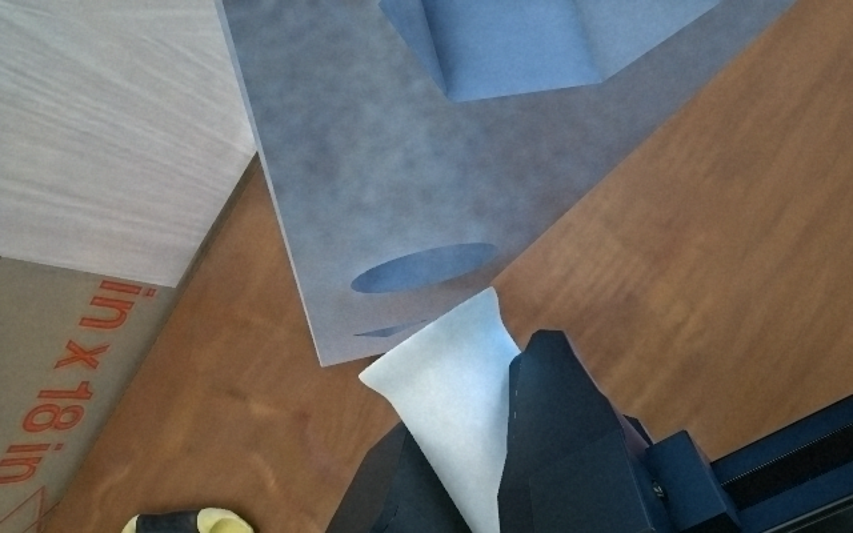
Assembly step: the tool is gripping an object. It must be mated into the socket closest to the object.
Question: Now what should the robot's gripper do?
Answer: Swing the object's tail end 20° to the left and 4° toward the viewer, pivoting on its leading end. Move the object 2.8 mm to the right and 7.1 mm away from the viewer. Then slide it straight in.
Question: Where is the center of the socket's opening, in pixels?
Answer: [425, 270]
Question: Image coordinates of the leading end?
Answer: [426, 331]
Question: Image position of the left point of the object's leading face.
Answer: [358, 375]
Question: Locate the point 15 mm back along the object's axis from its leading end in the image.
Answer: [471, 399]
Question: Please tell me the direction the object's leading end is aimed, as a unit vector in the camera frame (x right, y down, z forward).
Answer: [-0.55, -0.82, 0.14]
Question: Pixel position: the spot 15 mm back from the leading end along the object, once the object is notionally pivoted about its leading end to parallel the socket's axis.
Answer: [445, 411]
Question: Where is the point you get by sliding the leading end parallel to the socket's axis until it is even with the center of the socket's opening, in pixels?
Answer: [410, 265]
